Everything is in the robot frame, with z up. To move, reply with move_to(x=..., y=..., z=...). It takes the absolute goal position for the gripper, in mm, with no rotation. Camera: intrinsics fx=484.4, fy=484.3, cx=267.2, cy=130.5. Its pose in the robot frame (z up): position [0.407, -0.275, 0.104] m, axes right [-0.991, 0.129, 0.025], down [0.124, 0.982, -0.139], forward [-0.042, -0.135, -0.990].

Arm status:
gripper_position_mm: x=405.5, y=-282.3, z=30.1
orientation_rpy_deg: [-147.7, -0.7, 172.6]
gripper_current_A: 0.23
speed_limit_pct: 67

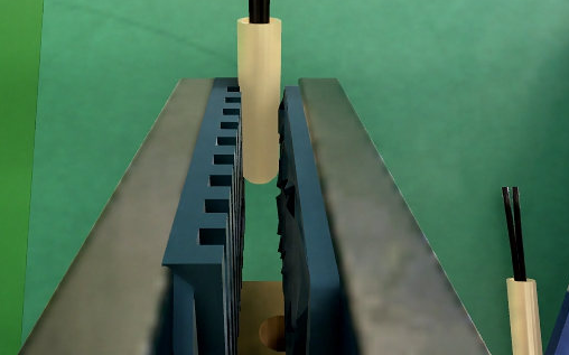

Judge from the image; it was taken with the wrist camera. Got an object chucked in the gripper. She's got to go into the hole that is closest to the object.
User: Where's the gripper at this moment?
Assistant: x=405.5, y=-282.3, z=30.1
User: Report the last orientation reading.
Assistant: [-147.7, -0.7, 172.6]
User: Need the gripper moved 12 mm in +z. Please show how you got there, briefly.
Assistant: Now at x=405.5, y=-282.3, z=30.1
Move by x=0.0, y=0.0, z=12.0
x: 405.5 + 0.0 = 405.5
y: -282.3 + 0.0 = -282.3
z: 30.1 + 12.0 = 42.1
=> move_to(x=405.5, y=-282.3, z=42.1)
